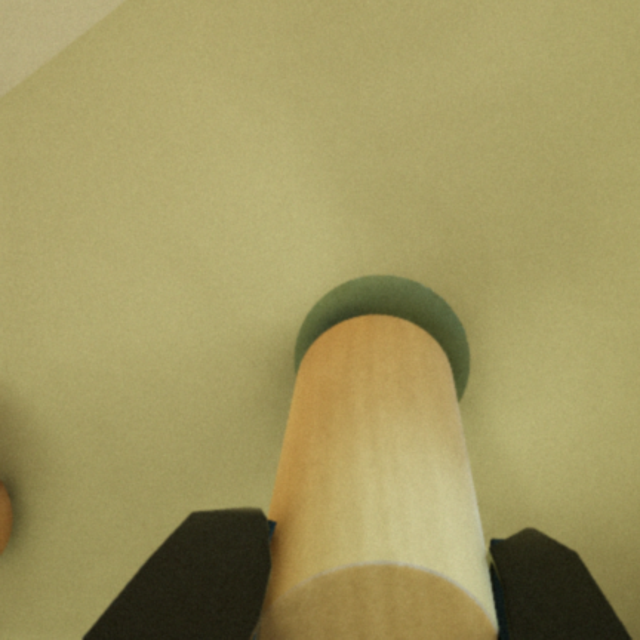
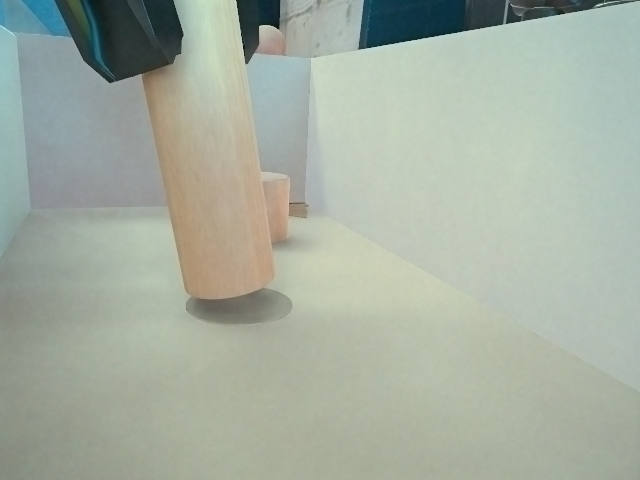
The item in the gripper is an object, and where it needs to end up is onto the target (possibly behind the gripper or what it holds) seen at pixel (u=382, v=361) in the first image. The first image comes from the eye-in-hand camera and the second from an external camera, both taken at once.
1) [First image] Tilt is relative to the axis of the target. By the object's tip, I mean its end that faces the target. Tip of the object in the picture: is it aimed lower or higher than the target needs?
higher
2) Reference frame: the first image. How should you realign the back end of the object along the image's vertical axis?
Tilt it up
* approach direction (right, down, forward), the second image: [-0.05, 0.97, 0.25]
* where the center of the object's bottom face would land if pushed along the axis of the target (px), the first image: x=379, y=379
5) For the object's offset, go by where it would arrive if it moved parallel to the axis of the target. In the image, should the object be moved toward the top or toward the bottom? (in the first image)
Top
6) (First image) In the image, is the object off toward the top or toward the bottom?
Bottom
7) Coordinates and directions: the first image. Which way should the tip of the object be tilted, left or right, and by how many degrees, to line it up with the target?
Right, 6 degrees
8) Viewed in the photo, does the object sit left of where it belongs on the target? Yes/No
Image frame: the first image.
Yes
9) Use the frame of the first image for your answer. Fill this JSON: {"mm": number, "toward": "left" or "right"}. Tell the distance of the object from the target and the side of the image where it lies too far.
{"mm": 0.6, "toward": "left"}
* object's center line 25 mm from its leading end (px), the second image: x=217, y=206
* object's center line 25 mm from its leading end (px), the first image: x=375, y=441
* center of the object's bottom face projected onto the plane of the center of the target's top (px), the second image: x=230, y=300
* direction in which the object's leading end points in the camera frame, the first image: [-0.17, -0.27, 0.95]
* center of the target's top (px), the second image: x=239, y=302
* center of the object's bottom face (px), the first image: x=375, y=387
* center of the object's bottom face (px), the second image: x=230, y=281
